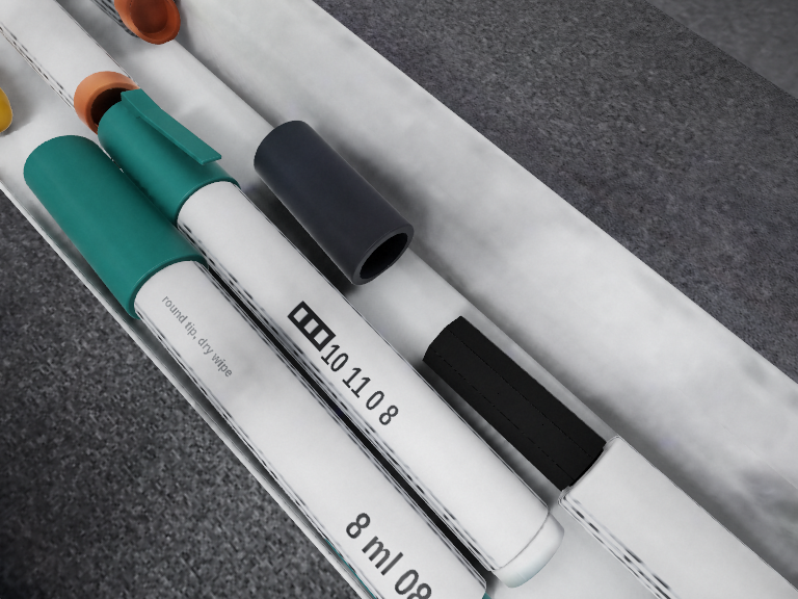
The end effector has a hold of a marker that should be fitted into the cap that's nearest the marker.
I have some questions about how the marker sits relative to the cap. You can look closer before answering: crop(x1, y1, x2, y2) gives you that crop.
crop(230, 170, 610, 550)
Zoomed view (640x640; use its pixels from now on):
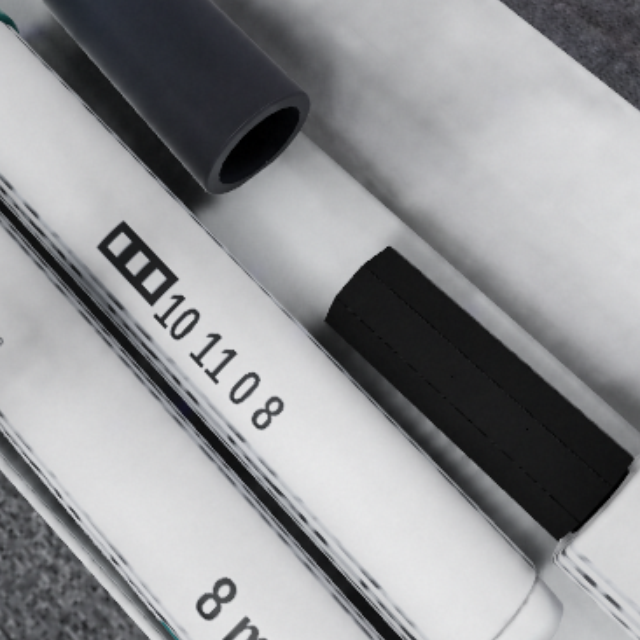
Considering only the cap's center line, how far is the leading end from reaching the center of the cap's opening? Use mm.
25.5 mm
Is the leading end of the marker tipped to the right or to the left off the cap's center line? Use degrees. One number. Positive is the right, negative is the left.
-5
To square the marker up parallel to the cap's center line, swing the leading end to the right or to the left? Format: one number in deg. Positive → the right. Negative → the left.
5
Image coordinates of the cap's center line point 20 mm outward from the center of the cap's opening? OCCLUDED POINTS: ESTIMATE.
[352, 244]
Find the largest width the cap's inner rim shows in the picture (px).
107 px
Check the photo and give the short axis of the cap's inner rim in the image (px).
35 px
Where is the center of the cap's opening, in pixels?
[258, 144]
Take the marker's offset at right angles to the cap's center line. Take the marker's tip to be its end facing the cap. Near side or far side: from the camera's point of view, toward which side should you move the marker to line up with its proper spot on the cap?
Far side
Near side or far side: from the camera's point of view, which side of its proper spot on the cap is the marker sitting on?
Near side
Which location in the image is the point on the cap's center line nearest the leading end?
[380, 273]
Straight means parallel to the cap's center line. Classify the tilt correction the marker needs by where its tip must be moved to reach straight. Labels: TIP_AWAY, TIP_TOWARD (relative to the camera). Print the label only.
TIP_TOWARD
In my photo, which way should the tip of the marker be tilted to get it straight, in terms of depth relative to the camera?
Toward the camera
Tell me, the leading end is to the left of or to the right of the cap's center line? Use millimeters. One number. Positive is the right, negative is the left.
-2.9
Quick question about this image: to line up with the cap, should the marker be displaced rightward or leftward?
It should be displaced rightward.
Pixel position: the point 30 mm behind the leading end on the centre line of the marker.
[543, 450]
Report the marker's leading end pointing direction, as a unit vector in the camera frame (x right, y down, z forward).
[-0.69, -0.63, 0.35]
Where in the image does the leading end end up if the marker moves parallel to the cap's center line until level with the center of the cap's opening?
[236, 151]
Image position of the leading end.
[361, 285]
